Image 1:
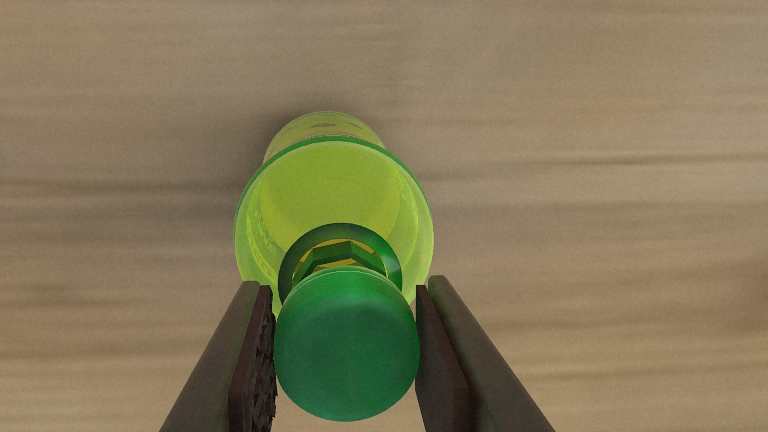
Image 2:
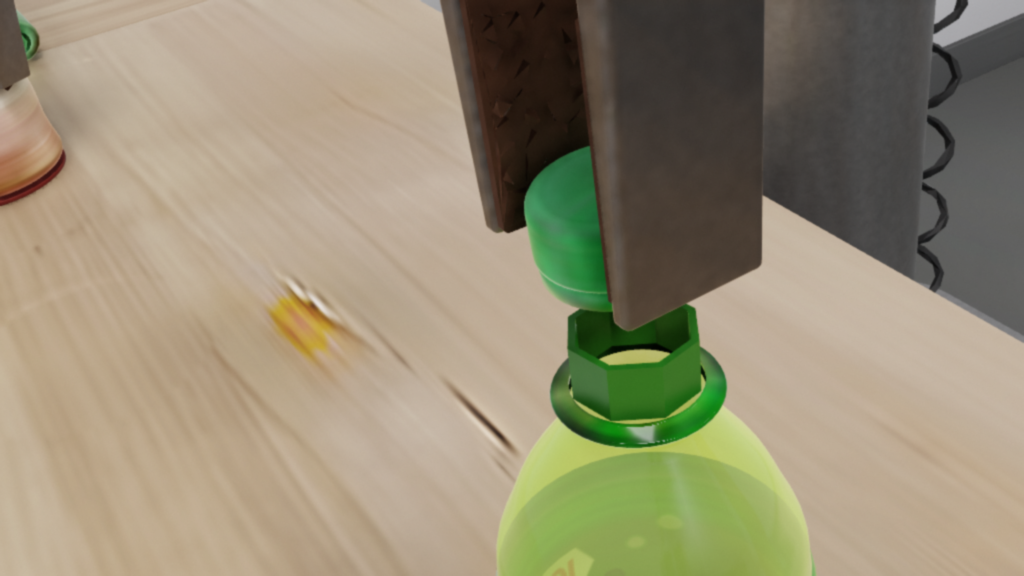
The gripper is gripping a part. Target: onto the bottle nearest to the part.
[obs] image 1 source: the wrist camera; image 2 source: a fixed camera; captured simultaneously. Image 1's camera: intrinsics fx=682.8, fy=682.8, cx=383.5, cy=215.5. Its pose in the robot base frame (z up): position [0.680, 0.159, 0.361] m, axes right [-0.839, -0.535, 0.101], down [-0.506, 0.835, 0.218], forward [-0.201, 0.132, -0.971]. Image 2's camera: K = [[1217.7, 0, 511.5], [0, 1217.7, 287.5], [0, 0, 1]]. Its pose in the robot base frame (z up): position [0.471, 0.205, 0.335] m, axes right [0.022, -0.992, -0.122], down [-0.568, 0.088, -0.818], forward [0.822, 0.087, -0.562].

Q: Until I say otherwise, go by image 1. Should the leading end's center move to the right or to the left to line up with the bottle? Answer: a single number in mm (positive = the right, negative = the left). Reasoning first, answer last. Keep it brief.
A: Leading end at [345, 326], bottle at [342, 301]
Gap along the axis ≈ 15.1 mm
Pushed straight on, it lands at [342, 303]
Its miss has a component of 0.5 px to the left
Scale that way ≈ 4.18 px/mm
Offset = 0.5 / 4.18 = 0.1 mm
Final answer: 0.1
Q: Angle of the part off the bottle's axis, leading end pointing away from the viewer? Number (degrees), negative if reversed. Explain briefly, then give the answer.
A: If it were straight, the part would be seen about 22° from end-on
It's seen about 27° from end-on
Its rear end leans 27 - 22 = 5° away from the viewer, so its leading end points toward the viewer
Final answer: -5
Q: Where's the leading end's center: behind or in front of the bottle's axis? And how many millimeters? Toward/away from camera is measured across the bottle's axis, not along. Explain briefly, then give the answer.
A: Image 1: leading end at [345, 326], bottle at [342, 301]
Image 2: leading end at [624, 257], bottle at [632, 327]
Let g be the gap along the axis, d the offset away from image 1's camera, and s the offset to the right in image 1
s ≈ -0.1 mm
In image 1 it looks 5.5 mm out along the axis: 0.34 g + 0.94 d = 5.5
In image 2 it looks 12.0 mm out along the axis: 0.8 g - 0.38 d - 0.46 s = 12.0
Solving: g = 15.1 mm, d = 0.4 mm
Final answer: Behind, 0.4 mm
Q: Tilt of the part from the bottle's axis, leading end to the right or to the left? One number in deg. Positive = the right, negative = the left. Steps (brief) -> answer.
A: Leading end at [345, 326]
10 mm back along its center line: [346, 349]
If it were straight, that would be at [347, 345]
The difference has a component of 1.0 px to the left
At about 4.91 px/mm, that's 1.0 / 4.91 = 0.2 mm
Its rear end leans asin(0.2 / 10) = 1° that way, so its leading end points to the right
Final answer: 1
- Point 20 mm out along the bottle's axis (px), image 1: [346, 333]
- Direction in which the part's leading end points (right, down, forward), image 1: [-0.09, -0.31, 0.95]
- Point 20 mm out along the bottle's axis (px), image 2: [624, 232]
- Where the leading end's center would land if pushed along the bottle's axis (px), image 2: [629, 328]
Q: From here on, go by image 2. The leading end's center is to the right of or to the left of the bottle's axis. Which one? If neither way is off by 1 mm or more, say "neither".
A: neither
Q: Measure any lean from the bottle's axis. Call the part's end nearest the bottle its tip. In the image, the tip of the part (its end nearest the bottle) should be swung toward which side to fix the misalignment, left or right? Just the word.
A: left
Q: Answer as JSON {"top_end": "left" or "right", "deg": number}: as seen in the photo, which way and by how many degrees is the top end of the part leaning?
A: {"top_end": "left", "deg": 5}
